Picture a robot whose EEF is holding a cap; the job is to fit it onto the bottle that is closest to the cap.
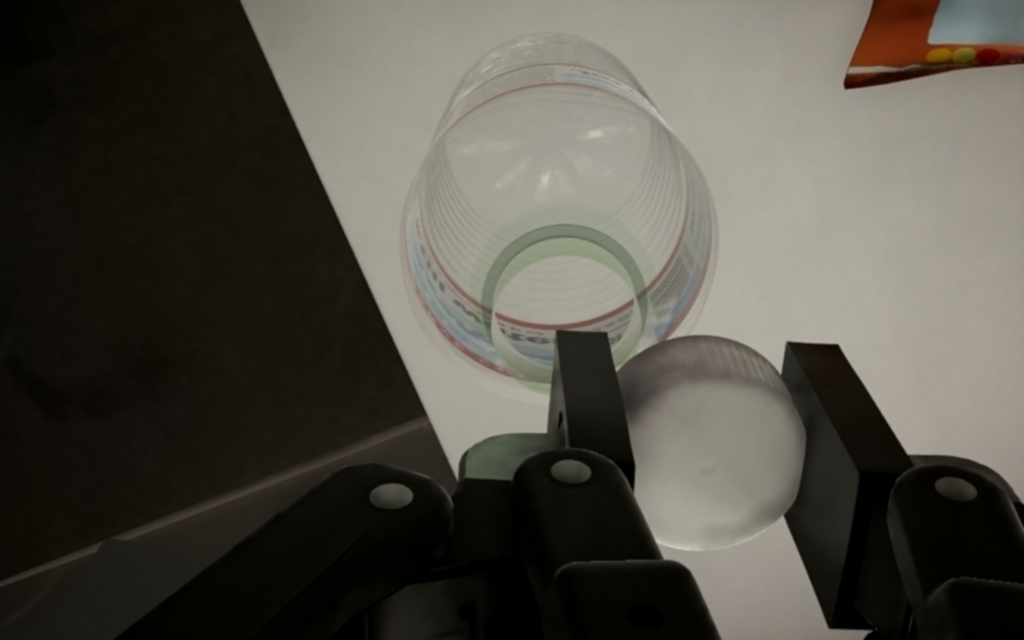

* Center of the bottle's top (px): (564,307)
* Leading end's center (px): (693,425)
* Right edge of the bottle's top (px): (647,290)
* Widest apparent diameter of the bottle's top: 168 px
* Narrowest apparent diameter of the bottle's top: 156 px
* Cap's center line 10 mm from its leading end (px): (705,462)
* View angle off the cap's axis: 30°
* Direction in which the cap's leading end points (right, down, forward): [-0.01, -0.39, 0.92]
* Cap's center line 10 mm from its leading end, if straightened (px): (703,457)
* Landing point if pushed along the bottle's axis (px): (663,329)

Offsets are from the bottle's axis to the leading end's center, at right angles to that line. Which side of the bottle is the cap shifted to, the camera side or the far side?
The far side, 7 mm.

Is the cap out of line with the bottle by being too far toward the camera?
No

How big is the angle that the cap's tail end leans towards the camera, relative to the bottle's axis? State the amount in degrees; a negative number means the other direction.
-5

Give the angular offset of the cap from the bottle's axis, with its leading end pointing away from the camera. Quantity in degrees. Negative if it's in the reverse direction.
-5
